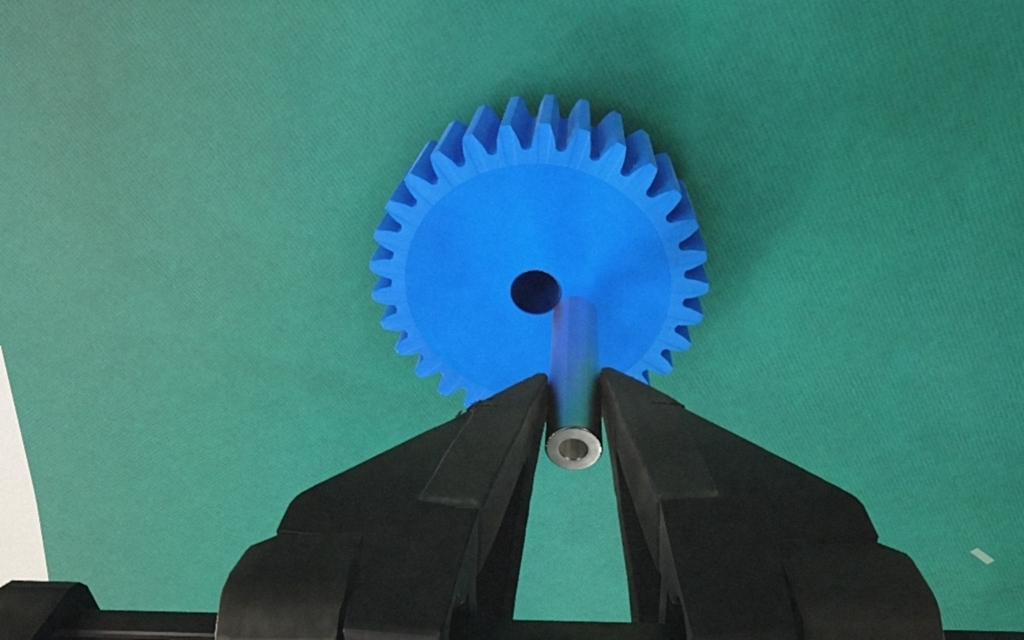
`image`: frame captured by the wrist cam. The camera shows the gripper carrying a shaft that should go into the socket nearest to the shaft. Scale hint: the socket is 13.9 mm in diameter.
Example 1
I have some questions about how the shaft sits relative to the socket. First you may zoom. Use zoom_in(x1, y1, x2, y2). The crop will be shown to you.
zoom_in(460, 220, 680, 440)
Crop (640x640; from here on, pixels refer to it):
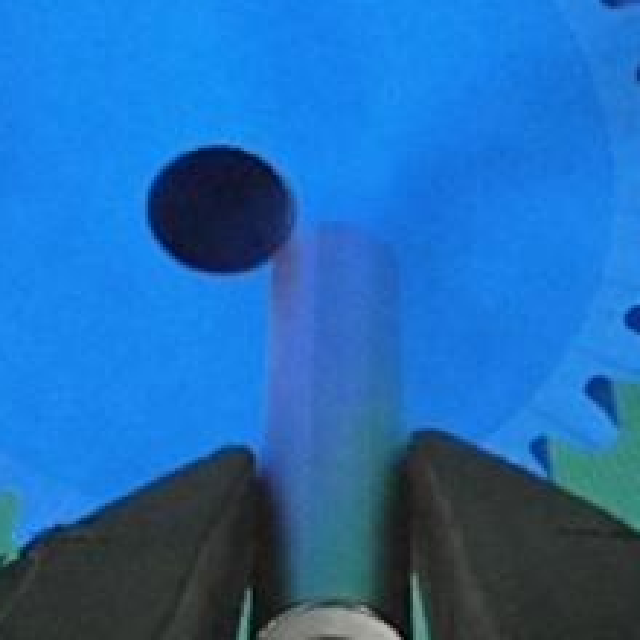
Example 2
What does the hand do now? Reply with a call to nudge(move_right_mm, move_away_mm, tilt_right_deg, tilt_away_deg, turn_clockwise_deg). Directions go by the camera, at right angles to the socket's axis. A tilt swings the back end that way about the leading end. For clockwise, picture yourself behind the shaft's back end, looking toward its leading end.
nudge(-11.4, 1.2, 0, -1, 0)
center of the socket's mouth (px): (220, 211)
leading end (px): (335, 274)
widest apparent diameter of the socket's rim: 140 px
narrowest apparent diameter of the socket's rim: 123 px
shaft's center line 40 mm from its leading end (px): (331, 548)
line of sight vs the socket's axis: 29 deg
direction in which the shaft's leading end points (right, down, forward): [0.08, -0.53, 0.84]
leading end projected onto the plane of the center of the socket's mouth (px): (336, 208)
